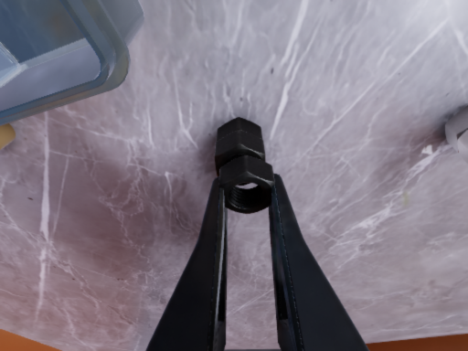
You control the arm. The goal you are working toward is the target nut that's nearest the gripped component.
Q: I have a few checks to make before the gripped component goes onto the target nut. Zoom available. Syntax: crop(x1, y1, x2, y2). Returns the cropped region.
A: crop(200, 110, 310, 220)
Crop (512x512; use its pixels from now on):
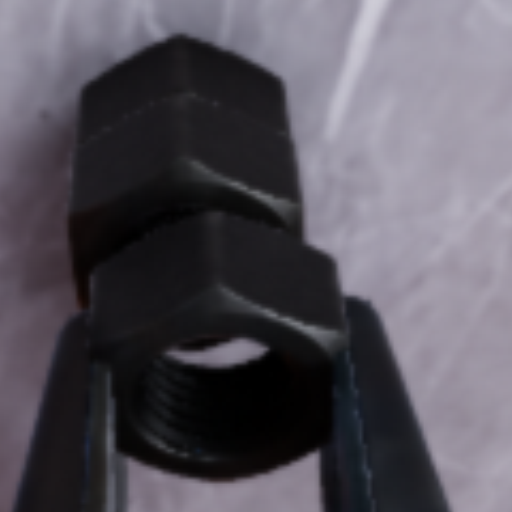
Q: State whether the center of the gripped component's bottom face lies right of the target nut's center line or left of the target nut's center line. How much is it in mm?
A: Right, 2.6 mm
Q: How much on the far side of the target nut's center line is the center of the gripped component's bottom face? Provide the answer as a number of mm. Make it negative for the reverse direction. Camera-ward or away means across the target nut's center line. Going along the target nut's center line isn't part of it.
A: 2.1
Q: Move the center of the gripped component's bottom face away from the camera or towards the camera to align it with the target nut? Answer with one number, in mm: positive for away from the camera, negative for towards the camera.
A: -2.1
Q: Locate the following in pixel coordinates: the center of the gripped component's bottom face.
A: [215, 307]
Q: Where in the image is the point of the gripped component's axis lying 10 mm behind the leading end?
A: [219, 379]
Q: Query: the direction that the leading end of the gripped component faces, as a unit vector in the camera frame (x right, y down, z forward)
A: [0.00, -0.68, 0.74]
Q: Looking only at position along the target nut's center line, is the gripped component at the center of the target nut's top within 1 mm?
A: No
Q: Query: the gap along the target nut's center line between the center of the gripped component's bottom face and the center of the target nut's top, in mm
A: 3.6 mm
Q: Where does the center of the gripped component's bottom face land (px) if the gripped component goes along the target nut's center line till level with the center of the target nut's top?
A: [214, 283]
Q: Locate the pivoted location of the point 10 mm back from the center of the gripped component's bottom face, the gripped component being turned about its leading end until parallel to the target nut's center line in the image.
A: [219, 380]
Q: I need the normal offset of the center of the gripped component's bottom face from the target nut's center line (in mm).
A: 3.3 mm
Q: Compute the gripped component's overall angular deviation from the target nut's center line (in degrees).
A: 1°
